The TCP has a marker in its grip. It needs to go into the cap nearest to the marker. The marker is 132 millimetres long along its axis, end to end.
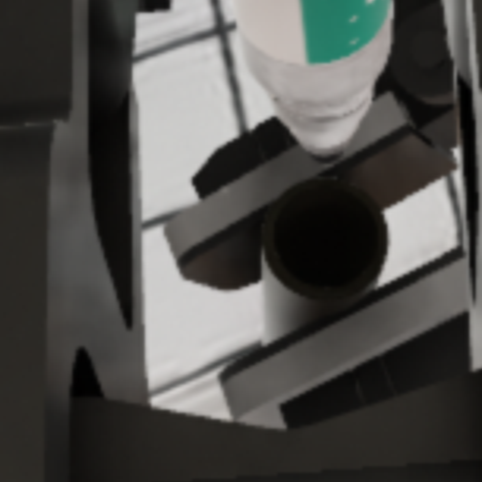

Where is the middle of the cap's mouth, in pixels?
[325, 236]
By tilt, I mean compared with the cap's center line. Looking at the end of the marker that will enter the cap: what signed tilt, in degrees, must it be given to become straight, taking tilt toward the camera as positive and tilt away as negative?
-3°
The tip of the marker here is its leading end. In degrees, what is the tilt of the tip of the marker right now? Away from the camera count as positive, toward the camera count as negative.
-3°
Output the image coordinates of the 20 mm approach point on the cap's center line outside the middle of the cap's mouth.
[335, 174]
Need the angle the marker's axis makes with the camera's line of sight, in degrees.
26°
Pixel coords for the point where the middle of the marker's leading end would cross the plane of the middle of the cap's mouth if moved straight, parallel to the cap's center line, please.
[322, 203]
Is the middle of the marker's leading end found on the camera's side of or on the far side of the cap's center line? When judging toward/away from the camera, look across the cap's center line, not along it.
Far side
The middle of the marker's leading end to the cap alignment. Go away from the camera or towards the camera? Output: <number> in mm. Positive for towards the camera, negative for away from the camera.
4.2
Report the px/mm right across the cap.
8.0
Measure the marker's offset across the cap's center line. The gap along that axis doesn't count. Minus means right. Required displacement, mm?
-1.1 mm
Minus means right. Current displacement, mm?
1.1 mm
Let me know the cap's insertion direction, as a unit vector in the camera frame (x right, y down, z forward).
[-0.07, 0.51, 0.86]
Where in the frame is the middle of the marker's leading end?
[328, 160]
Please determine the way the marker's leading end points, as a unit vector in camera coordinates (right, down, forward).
[0.03, 0.56, 0.83]
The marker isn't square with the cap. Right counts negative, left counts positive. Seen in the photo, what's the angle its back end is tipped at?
6°
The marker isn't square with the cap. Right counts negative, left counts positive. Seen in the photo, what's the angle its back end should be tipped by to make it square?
-6°
